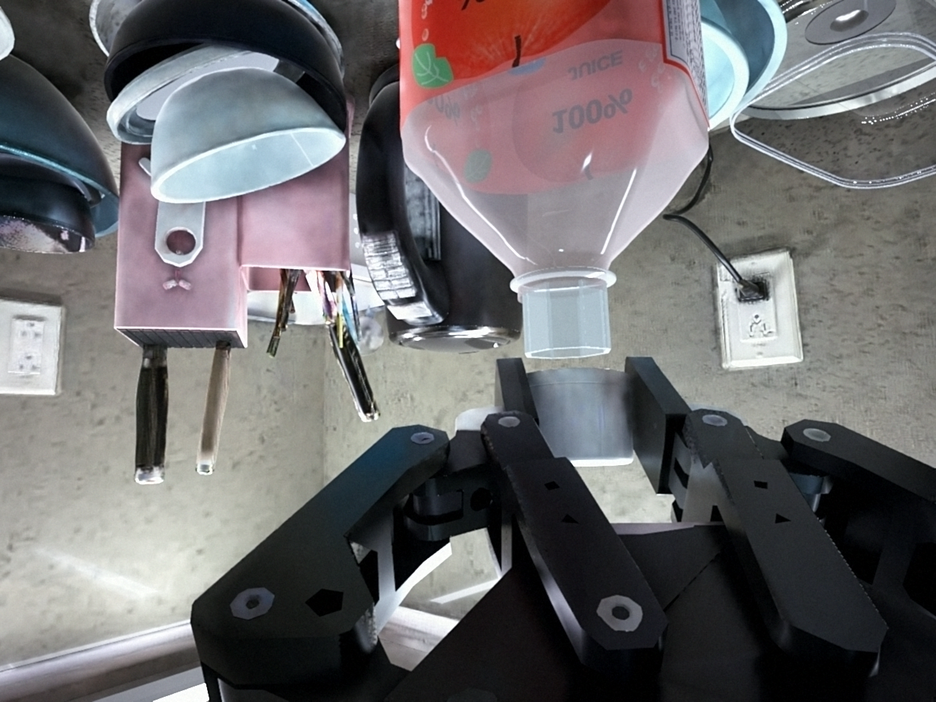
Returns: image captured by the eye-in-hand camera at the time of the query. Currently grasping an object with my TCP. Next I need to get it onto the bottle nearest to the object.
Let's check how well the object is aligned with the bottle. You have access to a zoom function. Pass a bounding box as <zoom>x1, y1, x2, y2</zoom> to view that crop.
<zoom>450, 280, 670, 500</zoom>
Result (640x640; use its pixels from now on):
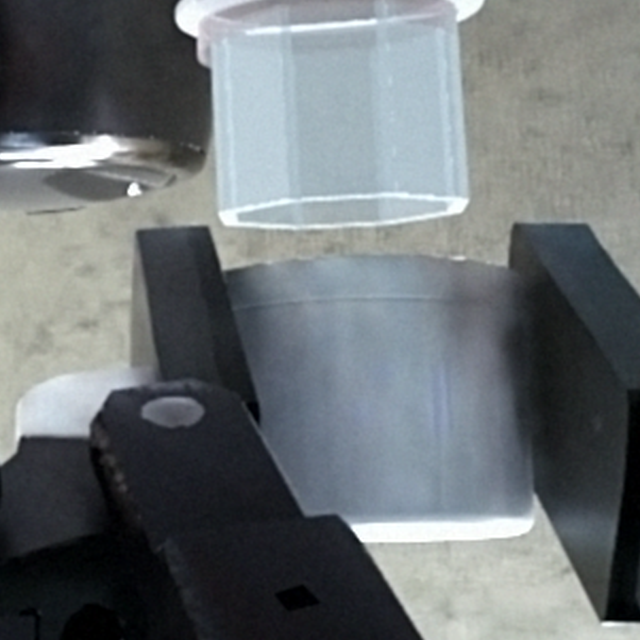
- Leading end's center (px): (352, 286)
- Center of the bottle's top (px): (341, 213)
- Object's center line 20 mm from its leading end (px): (361, 494)
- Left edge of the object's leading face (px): (185, 292)
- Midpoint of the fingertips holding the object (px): (351, 318)
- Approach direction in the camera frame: [-0.03, -0.99, 0.14]
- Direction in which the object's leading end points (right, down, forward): [0.00, -0.97, 0.23]
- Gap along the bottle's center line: 9 mm
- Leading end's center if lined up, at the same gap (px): (345, 296)
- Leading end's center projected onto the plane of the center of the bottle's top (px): (347, 196)
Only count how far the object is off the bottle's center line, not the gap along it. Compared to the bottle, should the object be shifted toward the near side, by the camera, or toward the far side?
Toward the far side, 13 mm.
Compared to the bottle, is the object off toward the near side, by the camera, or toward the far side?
Toward the near side, 13 mm.
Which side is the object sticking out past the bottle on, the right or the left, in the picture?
right
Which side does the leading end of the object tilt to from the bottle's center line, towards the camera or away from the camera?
Away
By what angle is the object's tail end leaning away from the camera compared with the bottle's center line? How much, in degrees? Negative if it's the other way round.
-6
